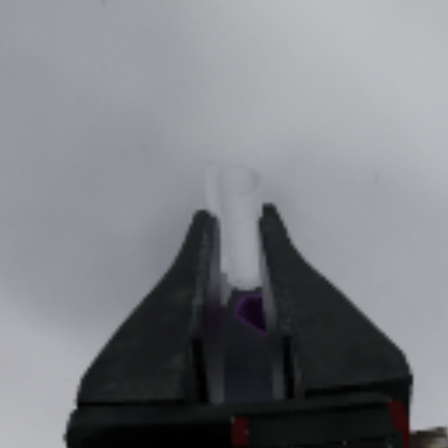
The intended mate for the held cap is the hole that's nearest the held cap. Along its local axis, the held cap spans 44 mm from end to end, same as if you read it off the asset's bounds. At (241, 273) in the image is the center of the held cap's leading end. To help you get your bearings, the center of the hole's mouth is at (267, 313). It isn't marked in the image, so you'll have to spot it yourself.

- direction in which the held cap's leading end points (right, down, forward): [0.04, 0.83, 0.56]
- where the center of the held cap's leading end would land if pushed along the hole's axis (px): (244, 309)

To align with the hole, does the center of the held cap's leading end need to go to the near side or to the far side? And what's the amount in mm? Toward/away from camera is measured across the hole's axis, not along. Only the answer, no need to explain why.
2.1 mm to the near side

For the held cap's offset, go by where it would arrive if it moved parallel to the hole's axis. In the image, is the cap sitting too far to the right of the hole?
No

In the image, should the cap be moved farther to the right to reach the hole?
Yes
